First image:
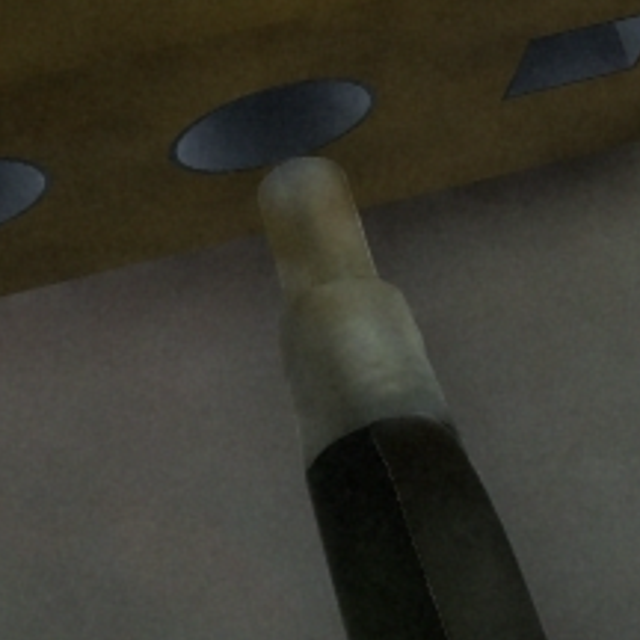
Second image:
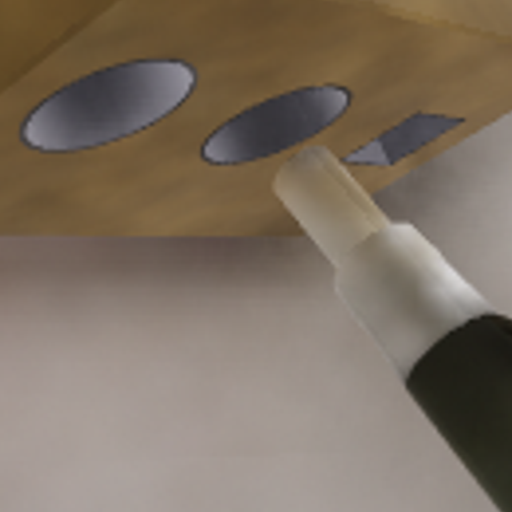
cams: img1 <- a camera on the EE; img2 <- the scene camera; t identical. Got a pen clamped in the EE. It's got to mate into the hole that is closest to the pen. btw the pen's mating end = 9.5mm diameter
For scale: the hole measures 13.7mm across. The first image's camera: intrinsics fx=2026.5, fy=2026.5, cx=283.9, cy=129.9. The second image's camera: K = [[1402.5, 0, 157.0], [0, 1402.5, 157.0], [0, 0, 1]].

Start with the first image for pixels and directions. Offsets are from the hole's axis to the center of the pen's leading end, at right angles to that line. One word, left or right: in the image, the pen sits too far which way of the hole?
right

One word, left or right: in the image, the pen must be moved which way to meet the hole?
left

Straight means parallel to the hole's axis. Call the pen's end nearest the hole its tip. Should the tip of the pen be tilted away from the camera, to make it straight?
No

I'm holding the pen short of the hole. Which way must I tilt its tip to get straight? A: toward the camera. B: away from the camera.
A
